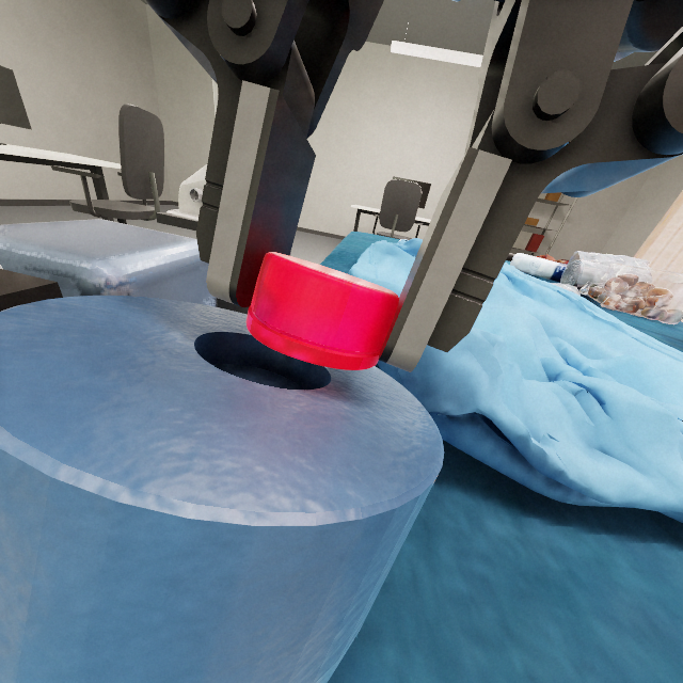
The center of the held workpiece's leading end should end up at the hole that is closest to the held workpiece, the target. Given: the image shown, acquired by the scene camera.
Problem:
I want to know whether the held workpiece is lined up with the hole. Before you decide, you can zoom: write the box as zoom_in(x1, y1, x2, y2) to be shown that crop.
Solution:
zoom_in(70, 180, 430, 540)
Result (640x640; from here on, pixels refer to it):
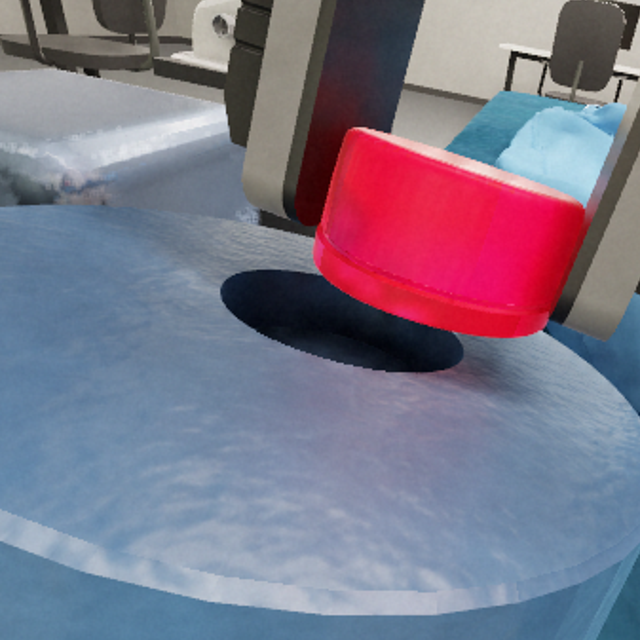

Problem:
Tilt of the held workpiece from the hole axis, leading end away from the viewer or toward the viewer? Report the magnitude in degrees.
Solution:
5° away

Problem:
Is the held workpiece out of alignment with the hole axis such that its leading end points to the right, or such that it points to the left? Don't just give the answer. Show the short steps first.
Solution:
Leading end at (433, 281)
10 mm back along its center line: (456, 210)
If it were straight, that would be at (458, 210)
The difference has a component of 2.5 px to the left
At about 7.79 px/mm, that's 2.5 / 7.79 = 0.3 mm
Its tail end leans asin(0.3 / 10) = 2° that way, so its leading end points to the right
=> Right
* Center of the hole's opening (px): (352, 314)
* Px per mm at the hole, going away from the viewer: 2.4
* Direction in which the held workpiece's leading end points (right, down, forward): [-0.32, 0.90, 0.28]
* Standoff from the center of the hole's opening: 8.5 mm
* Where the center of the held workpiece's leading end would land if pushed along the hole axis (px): (413, 339)
